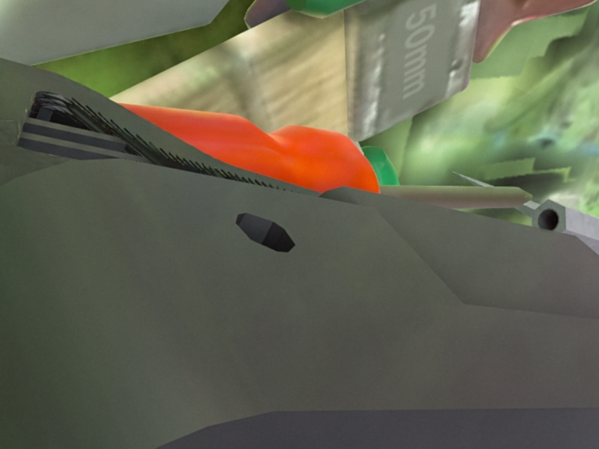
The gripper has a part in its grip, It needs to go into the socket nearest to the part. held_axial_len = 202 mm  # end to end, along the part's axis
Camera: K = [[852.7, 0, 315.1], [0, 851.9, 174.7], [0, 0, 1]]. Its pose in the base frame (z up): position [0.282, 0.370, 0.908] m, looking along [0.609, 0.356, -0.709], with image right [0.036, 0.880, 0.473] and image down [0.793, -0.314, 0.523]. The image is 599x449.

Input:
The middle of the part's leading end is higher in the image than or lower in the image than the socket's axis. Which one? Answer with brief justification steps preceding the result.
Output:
Leading end at [529, 197], socket at [548, 220]
Gap along the axis ≈ 11.0 mm
Pushed straight in, it lands at [550, 204]
Its miss has a component of 15.7 px toward the top of the picture
Scale that way ≈ 3.26 px/mm
Offset = 15.7 / 3.26 = 4.8 mm
Answer: Higher

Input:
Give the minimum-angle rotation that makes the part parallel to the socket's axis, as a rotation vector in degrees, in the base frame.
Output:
[11, -8, -5]

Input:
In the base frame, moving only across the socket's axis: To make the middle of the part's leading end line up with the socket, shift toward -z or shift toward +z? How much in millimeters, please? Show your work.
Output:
Move toward the bottom of the picture ≈ 4.8 mm, along [0.77, -0.57, 0.30]
Move away from the viewer ≈ -1.5 mm, along [0.24, -0.18, -0.95]
z: 4.8 × 0.3 + -1.5 × -0.95 = 2.9 mm
Answer: 2.9 mm +z

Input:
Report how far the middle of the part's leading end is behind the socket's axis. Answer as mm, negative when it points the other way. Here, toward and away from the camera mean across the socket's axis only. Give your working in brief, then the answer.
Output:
Leading end at [529, 197], socket at [548, 220]
Gap along the axis ≈ 11.0 mm
Pushed straight in, it lands at [550, 204]
Its miss has a component of 4.1 px away from the viewer
Scale that way ≈ 2.79 px/mm
Offset = 4.1 / 2.79 = 1.5 mm
Answer: +1.5

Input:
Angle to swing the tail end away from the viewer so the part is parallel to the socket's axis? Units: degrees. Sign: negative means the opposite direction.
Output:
+12

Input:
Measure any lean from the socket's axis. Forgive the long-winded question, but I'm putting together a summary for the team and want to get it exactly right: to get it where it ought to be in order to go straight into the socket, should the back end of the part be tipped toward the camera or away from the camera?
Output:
Away

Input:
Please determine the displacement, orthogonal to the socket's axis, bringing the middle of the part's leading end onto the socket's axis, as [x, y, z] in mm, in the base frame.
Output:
[3.3, -2.5, 2.8]

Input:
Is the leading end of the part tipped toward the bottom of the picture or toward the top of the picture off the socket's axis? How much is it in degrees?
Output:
9° up

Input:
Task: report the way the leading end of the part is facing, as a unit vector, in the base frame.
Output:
[0.50, 0.83, -0.24]

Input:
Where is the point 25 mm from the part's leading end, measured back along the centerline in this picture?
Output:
[489, 197]

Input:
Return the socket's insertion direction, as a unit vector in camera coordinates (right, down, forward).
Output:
[0.73, 0.22, 0.65]

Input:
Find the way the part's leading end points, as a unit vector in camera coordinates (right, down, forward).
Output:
[0.64, 0.01, 0.77]

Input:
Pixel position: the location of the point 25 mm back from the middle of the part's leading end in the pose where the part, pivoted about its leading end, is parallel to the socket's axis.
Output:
[479, 178]
